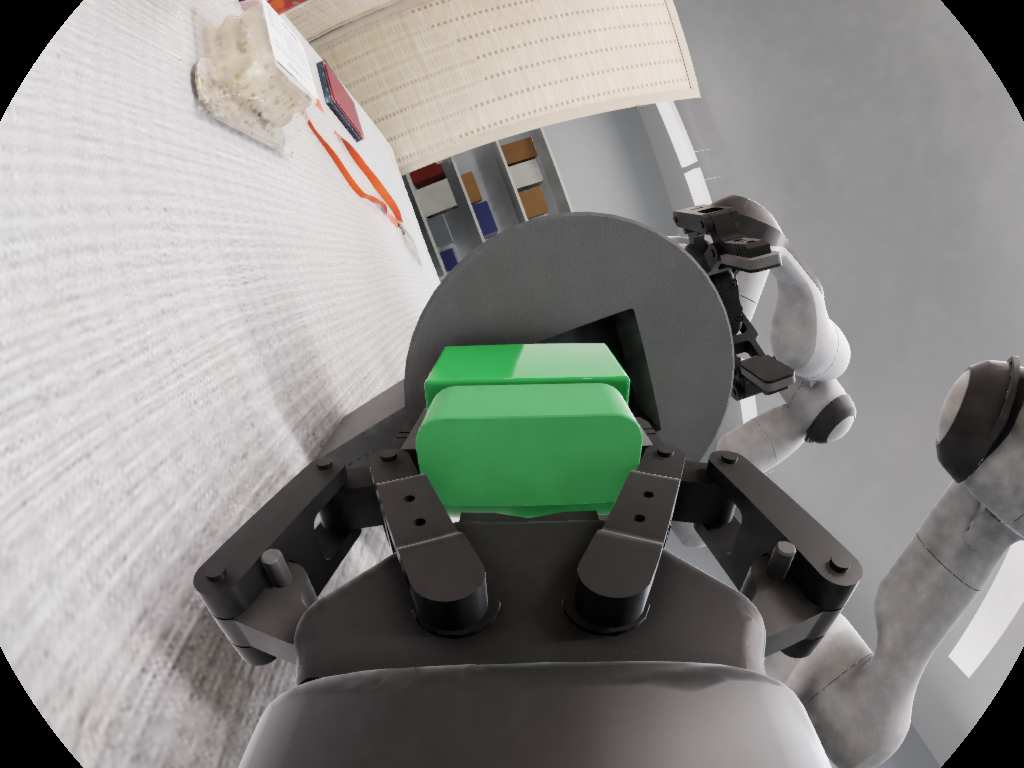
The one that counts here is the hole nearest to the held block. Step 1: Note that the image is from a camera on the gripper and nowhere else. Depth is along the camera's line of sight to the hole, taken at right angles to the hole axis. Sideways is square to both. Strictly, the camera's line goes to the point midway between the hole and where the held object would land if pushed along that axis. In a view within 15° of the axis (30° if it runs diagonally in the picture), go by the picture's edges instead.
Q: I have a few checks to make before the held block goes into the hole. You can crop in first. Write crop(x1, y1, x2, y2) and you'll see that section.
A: crop(230, 130, 800, 700)
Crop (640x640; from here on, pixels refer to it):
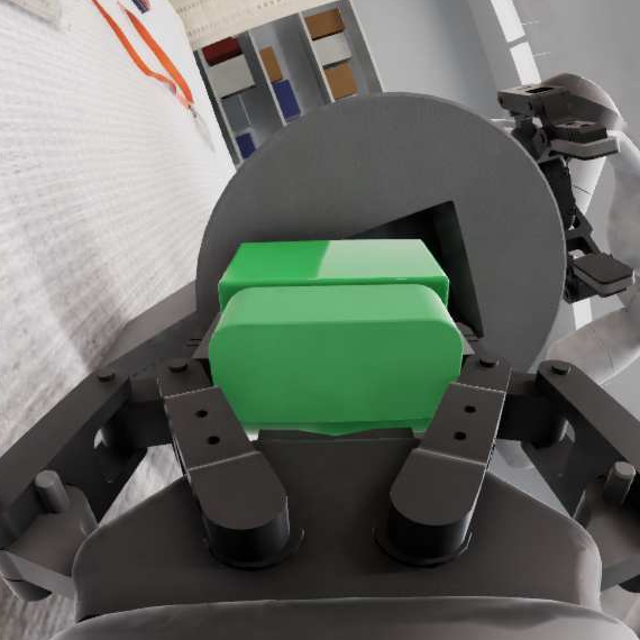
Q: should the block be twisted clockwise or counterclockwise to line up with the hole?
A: counterclockwise
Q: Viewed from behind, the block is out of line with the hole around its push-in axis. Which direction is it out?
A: Clockwise
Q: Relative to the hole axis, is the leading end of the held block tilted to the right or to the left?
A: Right
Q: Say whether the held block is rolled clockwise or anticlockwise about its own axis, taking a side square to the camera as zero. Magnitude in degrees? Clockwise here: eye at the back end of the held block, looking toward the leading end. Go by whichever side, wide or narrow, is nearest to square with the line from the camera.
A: 2° clockwise
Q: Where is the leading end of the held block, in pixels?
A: (333,323)
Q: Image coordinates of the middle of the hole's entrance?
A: (400,300)
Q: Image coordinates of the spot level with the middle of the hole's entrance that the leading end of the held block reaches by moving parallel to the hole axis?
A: (328,308)
